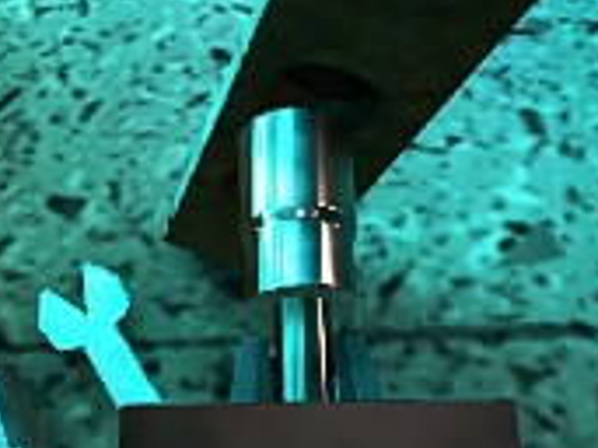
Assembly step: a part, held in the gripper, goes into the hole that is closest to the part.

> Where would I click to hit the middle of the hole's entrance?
[324, 100]

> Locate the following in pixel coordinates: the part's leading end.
[293, 137]

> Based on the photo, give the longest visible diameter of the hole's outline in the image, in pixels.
118

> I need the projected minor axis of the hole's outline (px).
67

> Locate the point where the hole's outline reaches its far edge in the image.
[317, 130]

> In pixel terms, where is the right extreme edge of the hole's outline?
[382, 113]

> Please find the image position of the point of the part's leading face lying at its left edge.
[239, 136]

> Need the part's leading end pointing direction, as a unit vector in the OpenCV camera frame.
[0.00, -0.82, 0.58]

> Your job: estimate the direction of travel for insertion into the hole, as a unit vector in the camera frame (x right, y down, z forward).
[0.23, -0.81, 0.54]

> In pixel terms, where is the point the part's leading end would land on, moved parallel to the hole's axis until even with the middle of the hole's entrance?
[302, 100]

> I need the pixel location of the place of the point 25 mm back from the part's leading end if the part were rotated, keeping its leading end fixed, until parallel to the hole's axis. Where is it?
[272, 231]

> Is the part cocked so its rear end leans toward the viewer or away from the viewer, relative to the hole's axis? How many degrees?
2° toward

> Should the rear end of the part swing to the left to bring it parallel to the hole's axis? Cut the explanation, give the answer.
Yes

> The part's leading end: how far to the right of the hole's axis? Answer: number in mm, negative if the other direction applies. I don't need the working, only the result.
-5.2

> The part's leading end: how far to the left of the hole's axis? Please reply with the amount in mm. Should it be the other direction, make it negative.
5.2

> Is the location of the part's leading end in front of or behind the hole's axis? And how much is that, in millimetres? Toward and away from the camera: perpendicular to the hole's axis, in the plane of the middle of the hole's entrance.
2.3 mm behind

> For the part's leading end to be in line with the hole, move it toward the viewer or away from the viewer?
Toward

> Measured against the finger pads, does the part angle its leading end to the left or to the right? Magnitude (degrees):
1° left
